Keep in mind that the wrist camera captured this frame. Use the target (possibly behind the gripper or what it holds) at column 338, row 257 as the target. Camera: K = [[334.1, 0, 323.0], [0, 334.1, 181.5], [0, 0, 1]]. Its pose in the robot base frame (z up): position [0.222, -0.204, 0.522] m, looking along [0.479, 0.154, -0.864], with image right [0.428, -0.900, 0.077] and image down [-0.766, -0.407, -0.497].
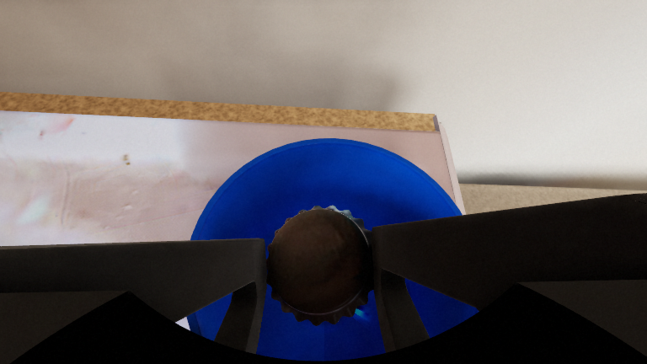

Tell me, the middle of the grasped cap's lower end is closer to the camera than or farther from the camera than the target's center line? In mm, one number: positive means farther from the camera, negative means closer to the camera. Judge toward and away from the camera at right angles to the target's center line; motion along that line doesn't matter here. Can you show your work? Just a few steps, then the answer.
Bottom at (320, 261), target at (338, 257)
Gap along the axis ≈ 11.5 mm
Pushed straight in, it lands at (318, 271)
Its miss has a component of 20.4 px closer to the camera
Scale that way ≈ 3.1 px/mm
Offset = 20.4 / 3.1 = 6.6 mm
Answer: -6.6
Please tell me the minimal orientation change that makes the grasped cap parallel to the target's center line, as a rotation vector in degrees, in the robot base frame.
[12, 12, 0]
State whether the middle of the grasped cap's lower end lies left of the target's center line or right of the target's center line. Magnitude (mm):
Left, 4.6 mm
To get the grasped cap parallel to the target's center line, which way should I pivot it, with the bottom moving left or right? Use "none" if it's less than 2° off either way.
Left
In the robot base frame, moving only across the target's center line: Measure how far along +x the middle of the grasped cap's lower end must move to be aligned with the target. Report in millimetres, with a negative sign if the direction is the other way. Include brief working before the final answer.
Move right ≈ 4.6 mm, along [0.13, -0.99, 0.00]
Move farther from the camera ≈ 6.6 mm, along [0.99, 0.13, 0.00]
x: 4.6 × 0.13 + 6.6 × 0.99 = 7.1 mm
Answer: 7.1
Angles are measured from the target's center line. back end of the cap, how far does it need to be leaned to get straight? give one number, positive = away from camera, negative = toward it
+11°
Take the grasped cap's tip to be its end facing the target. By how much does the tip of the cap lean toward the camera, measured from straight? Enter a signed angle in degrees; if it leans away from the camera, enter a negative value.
-11°
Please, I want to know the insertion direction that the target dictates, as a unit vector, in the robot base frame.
[0.00, 0.00, -1.00]
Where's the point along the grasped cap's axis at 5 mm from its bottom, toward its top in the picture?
(317, 257)
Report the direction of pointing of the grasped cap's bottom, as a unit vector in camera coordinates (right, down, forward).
[0.20, 0.40, 0.90]
